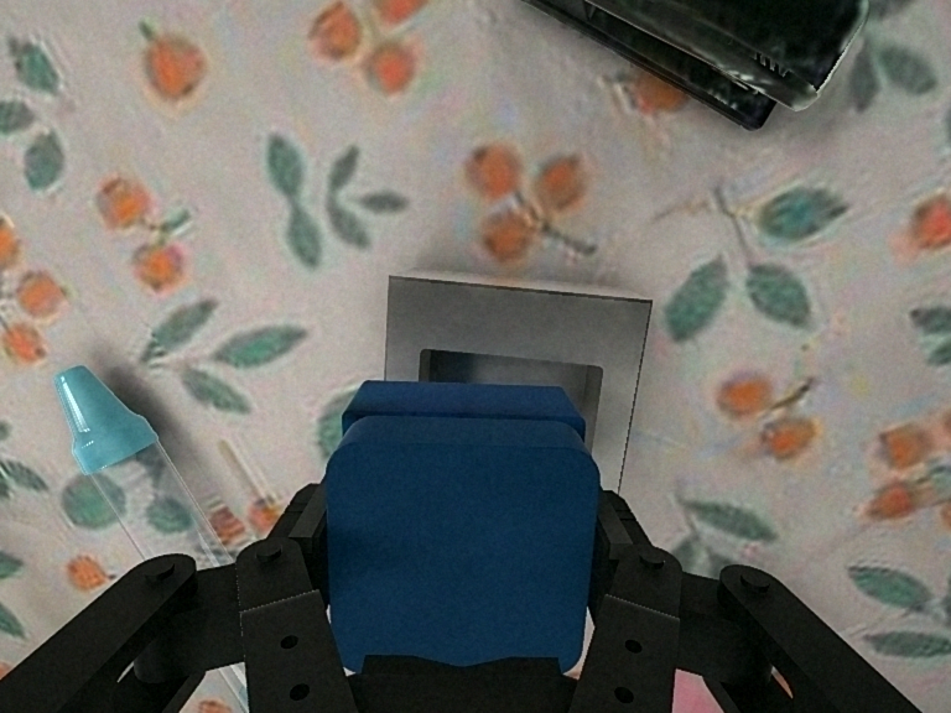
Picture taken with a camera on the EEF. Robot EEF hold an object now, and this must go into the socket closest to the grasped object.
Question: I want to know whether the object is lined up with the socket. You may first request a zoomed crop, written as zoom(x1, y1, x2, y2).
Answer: zoom(210, 190, 730, 710)
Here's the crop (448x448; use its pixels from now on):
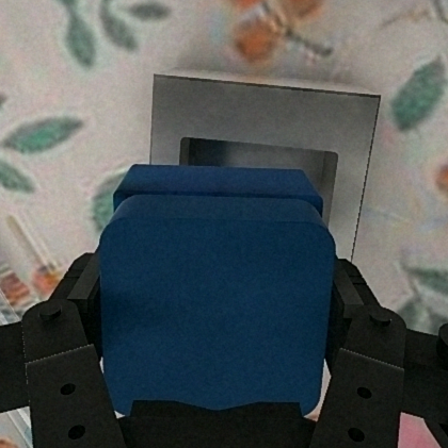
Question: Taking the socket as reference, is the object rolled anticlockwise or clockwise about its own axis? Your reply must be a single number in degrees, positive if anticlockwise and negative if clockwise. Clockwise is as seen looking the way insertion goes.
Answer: +3
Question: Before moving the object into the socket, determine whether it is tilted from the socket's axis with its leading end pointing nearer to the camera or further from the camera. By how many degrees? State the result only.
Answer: further, 1°
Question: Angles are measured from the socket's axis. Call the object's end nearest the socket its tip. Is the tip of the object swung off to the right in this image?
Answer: No.
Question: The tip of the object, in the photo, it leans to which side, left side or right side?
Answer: left
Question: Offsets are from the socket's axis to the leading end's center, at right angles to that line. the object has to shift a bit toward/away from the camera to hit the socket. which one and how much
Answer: toward, 3.6 mm
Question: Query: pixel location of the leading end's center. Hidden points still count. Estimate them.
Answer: (215, 244)
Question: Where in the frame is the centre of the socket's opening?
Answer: (251, 216)
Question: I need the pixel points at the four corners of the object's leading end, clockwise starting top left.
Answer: (131, 162), (304, 168), (292, 318), (133, 314)
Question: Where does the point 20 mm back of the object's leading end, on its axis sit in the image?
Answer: (215, 271)
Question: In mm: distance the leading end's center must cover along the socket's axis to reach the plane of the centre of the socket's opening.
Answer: 21.3 mm
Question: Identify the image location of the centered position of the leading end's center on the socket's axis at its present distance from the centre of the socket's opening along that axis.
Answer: (251, 239)
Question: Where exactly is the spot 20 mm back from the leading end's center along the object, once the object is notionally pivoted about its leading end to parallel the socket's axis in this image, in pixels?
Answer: (210, 271)
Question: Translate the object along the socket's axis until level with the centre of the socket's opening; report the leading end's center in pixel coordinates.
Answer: (220, 221)
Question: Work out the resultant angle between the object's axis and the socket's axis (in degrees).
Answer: 4°
